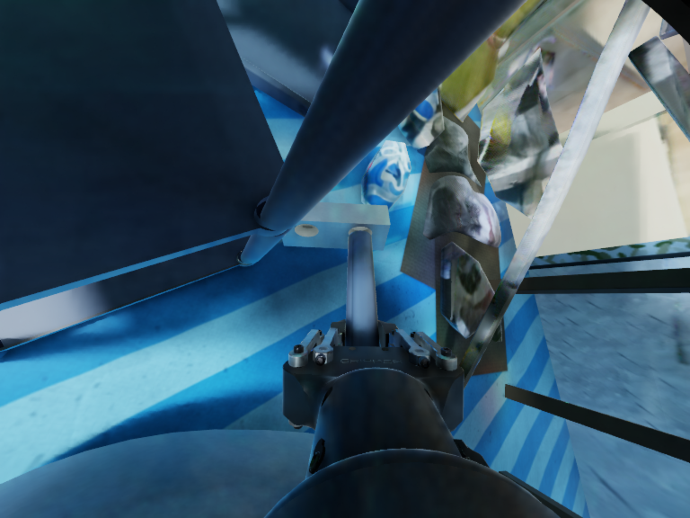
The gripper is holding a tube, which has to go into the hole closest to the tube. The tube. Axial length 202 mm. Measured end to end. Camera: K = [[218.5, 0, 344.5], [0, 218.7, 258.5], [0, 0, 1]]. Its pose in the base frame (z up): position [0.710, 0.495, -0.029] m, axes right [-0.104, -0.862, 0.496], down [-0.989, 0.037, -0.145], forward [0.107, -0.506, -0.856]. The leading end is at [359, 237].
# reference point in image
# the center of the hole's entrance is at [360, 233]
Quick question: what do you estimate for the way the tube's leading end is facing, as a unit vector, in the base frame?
[0.78, -0.41, -0.48]
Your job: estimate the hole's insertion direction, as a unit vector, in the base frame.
[0.83, -0.37, -0.42]
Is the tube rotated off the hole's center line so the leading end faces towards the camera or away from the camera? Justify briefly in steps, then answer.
If it were straight, the tube would be seen about 45° from end-on
It's seen about 40° from end-on
Its back end leans 45 - 40 = 5° towards the camera, so its leading end points away from the camera
=> away
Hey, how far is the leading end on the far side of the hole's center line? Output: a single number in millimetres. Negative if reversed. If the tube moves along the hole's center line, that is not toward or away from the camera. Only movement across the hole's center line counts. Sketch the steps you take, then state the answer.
Leading end at [359, 237], hole at [360, 233]
Gap along the axis ≈ 8.2 mm
Pushed straight in, it lands at [359, 233]
Its miss has a component of 0.2 px towards the camera
Scale that way ≈ 0.5 px/mm
Offset = 0.2 / 0.5 = 0.4 mm
=> -0.4
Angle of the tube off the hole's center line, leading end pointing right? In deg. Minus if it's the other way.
0
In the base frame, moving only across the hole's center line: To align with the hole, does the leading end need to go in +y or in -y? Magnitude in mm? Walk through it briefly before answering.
Move right ≈ 0.6 mm, along [-0.09, -0.82, 0.56]
Move away from the camera ≈ 0.4 mm, along [-0.55, -0.43, -0.72]
y: 0.6 × -0.82 + 0.4 × -0.43 = -0.7 mm
=> -y, 0.7 mm
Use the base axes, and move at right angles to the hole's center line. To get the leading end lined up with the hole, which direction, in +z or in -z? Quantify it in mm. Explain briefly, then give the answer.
Move right ≈ 0.6 mm, along [-0.09, -0.82, 0.56]
Move away from the camera ≈ 0.4 mm, along [-0.55, -0.43, -0.72]
z: 0.6 × 0.56 + 0.4 × -0.72 = 0.0 mm
=> 0.0 mm
